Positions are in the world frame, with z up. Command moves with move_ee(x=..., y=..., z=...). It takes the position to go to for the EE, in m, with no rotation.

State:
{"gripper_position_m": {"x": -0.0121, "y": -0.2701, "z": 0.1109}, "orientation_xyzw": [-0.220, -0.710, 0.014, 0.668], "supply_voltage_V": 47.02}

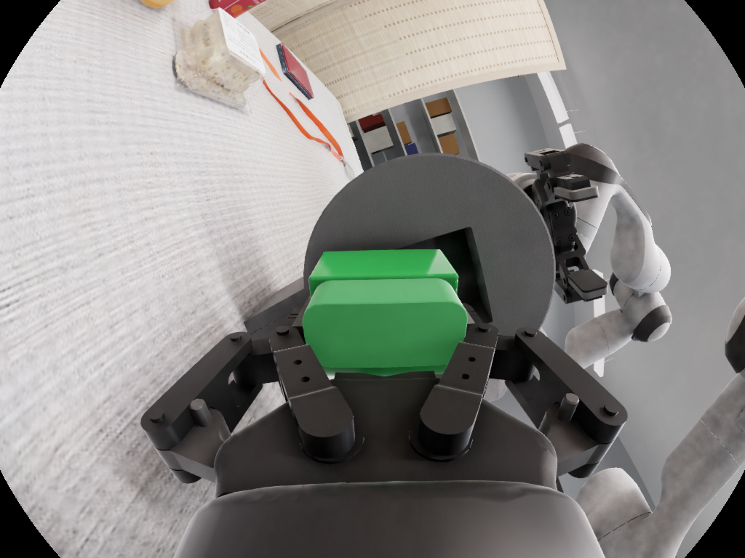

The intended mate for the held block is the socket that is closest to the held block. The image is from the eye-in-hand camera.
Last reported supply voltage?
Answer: 47.02 V
